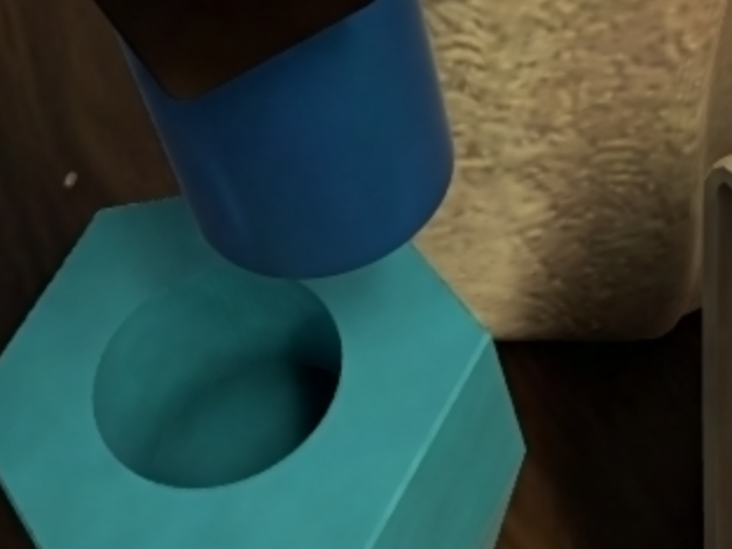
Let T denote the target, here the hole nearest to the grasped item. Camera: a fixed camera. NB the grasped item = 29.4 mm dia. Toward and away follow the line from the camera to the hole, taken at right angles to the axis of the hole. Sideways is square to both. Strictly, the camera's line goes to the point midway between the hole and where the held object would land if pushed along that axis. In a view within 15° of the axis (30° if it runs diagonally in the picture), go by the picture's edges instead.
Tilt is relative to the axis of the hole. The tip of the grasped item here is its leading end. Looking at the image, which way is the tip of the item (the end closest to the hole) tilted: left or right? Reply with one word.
left

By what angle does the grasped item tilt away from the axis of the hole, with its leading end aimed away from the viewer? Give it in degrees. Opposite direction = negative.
-3

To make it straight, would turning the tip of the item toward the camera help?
No
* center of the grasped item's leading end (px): (322, 178)
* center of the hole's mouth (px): (215, 373)
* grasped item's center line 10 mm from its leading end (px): (302, 114)
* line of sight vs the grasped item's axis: 44°

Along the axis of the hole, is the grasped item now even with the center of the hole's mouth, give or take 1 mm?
no
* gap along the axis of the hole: 27.2 mm
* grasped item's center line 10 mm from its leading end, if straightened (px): (299, 119)
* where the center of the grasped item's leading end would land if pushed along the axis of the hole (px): (377, 316)
